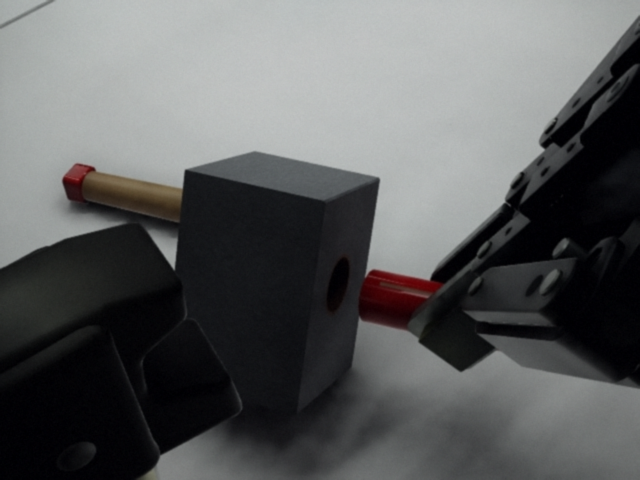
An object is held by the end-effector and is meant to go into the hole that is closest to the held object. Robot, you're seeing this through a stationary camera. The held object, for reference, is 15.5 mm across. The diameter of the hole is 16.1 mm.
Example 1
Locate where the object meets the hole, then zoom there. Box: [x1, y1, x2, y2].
[310, 210, 450, 350]
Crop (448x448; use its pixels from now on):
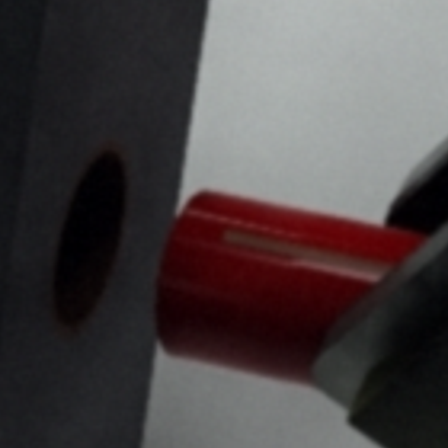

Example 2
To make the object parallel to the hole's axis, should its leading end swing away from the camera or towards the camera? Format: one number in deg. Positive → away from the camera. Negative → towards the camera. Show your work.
If it were straight, the object would be seen about 73° from end-on
It's seen about 70° from end-on
Its tail end leans 73 - 70 = 3° towards the camera, so its leading end points away from the camera
=> -3

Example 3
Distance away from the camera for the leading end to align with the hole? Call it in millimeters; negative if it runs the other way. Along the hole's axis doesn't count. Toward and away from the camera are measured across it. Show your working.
Leading end at (187, 273), hole at (90, 239)
Gap along the axis ≈ 7.0 mm
Pushed straight in, it lands at (115, 255)
Its miss has a component of 28.4 px away from the camera
Scale that way ≈ 3.46 px/mm
Offset = 28.4 / 3.46 = 8.2 mm
=> -8.2
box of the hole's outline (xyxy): [54, 151, 125, 328]
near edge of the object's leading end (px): (158, 266)
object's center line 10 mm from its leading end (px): (291, 295)
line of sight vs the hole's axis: 72°
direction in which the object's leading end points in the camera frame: [-0.90, -0.18, 0.39]
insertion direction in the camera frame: [-0.92, -0.22, 0.34]
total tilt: 4°
